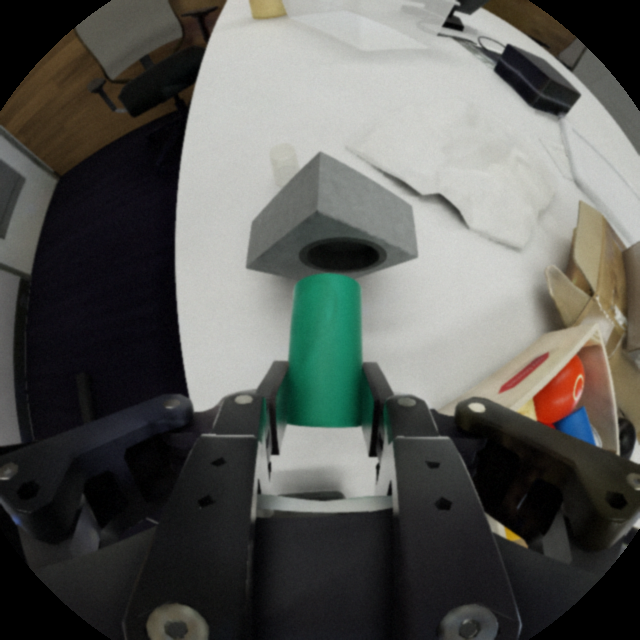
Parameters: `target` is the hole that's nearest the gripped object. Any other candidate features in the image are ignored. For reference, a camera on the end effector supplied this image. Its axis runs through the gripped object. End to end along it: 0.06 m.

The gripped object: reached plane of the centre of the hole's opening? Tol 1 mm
no
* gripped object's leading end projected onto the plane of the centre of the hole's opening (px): [328, 252]
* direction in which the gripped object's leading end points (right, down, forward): [0.03, -0.94, 0.35]
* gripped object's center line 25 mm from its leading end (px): [326, 341]
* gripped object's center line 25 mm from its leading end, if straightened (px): [326, 343]
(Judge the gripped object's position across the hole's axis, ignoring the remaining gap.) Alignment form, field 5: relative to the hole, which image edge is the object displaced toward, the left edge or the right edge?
Left edge
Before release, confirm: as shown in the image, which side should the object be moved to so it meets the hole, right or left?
Right
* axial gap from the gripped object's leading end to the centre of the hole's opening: 18.5 mm
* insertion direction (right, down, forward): [0.03, -0.98, 0.17]
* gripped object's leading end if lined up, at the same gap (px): [342, 293]
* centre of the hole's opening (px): [342, 257]
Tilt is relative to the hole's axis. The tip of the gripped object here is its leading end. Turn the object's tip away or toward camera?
toward
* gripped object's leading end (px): [327, 289]
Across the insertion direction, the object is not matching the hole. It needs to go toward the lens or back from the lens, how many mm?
Back from the lens, 5.9 mm.
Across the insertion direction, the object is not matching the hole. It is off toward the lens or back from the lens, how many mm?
Toward the lens, 5.9 mm.
